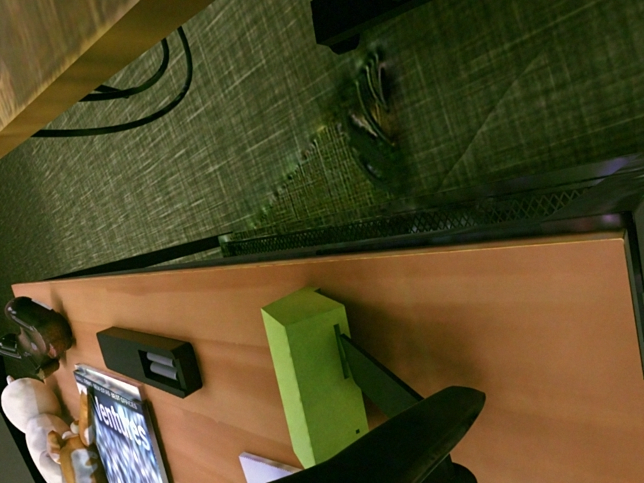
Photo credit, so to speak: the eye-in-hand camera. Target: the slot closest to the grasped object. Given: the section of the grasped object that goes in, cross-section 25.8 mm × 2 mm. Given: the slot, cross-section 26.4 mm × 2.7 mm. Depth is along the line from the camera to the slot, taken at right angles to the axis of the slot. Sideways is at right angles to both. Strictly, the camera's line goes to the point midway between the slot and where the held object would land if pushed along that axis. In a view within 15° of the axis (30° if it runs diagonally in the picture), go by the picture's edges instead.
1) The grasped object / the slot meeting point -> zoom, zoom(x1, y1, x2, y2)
zoom(300, 300, 450, 450)
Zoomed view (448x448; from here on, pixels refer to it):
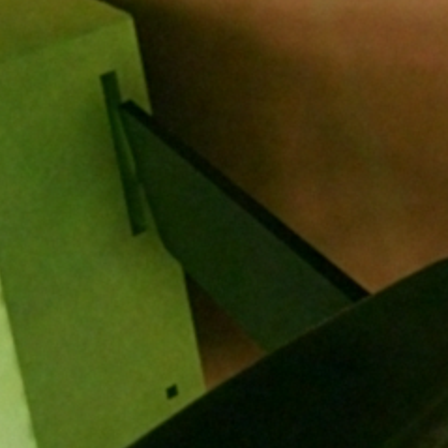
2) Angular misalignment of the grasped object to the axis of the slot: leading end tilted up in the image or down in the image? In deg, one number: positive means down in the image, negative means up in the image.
-4
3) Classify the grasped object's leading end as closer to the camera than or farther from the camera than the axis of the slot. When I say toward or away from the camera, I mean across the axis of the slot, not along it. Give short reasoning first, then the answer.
Leading end at (144, 172), slot at (124, 154)
Gap along the axis ≈ 2.2 mm
Pushed straight in, it lands at (137, 167)
Its miss has a component of 18.4 px farther from the camera
Scale that way ≈ 5.6 px/mm
Offset = 18.4 / 5.6 = 3.3 mm
Final answer: farther
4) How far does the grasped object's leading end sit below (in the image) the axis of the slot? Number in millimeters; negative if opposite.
0.5
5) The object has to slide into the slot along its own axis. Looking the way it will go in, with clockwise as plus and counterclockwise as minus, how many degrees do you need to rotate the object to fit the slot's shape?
+8°
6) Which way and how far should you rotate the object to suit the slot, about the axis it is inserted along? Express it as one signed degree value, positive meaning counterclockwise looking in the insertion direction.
-8°
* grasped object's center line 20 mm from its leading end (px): (206, 229)
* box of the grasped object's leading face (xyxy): [113, 95, 173, 246]
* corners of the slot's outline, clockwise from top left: (99, 75), (115, 69), (147, 230), (132, 237)
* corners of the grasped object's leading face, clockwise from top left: (113, 101), (125, 95), (173, 239), (162, 246)
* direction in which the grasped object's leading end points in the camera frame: [-0.36, -0.11, 0.93]
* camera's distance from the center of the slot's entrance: 18.5 cm
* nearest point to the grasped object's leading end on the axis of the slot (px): (130, 158)
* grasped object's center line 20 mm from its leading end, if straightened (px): (213, 220)
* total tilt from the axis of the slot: 4°
